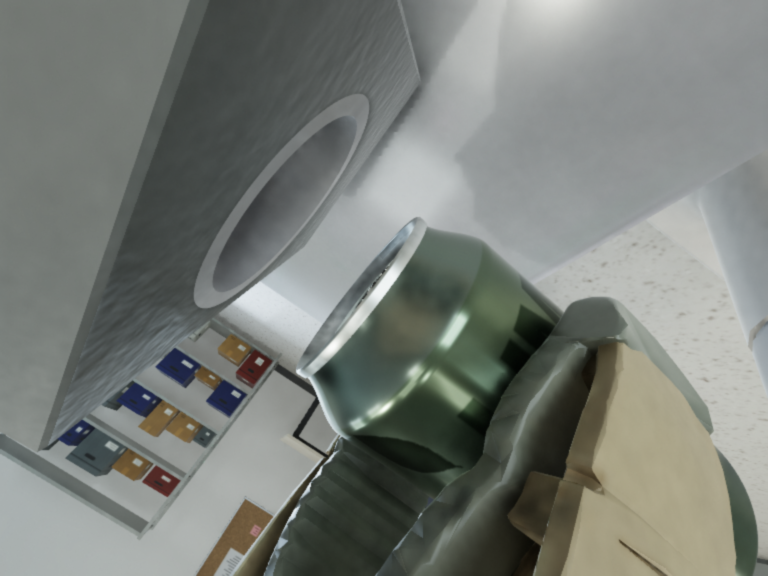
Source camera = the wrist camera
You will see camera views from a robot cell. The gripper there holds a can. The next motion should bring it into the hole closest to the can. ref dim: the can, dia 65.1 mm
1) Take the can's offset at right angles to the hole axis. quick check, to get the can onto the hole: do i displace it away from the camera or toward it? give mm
away from the camera, 22.8 mm
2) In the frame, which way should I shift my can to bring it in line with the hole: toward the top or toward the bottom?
top
